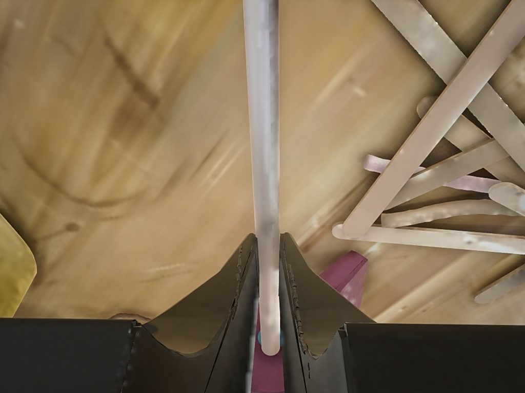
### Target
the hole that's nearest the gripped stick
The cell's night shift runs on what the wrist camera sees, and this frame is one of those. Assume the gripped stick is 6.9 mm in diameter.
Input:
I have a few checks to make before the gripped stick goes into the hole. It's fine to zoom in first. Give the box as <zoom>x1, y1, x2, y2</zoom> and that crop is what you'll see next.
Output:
<zoom>200, 263, 330, 393</zoom>
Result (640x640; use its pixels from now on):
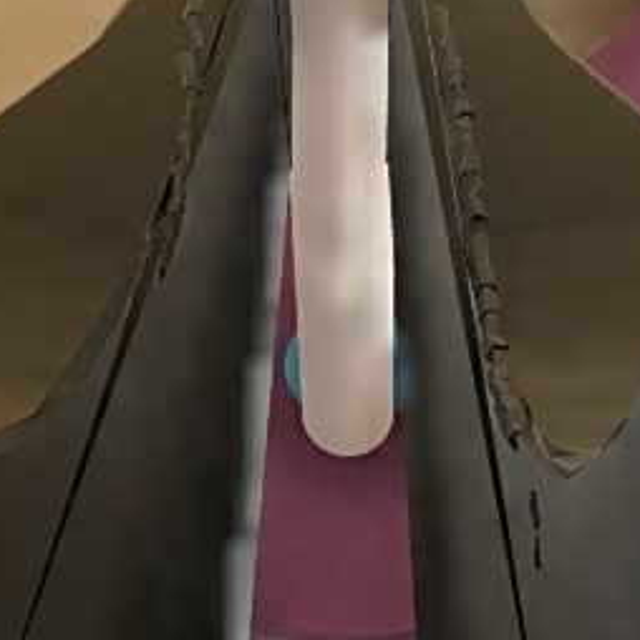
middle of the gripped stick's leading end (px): x=347, y=416
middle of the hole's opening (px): x=352, y=363
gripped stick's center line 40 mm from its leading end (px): x=339, y=109
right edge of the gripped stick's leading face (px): x=393, y=415
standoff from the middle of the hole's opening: 0.23 cm
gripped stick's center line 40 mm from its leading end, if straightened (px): x=337, y=76
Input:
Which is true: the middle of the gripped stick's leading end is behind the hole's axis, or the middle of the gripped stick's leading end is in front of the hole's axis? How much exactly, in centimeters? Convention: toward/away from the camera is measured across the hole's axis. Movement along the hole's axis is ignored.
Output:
in front, 0.62 cm
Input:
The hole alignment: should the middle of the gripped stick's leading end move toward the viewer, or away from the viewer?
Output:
away
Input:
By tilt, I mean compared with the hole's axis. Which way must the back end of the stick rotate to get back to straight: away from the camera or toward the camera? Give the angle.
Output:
Away from the camera, 4°
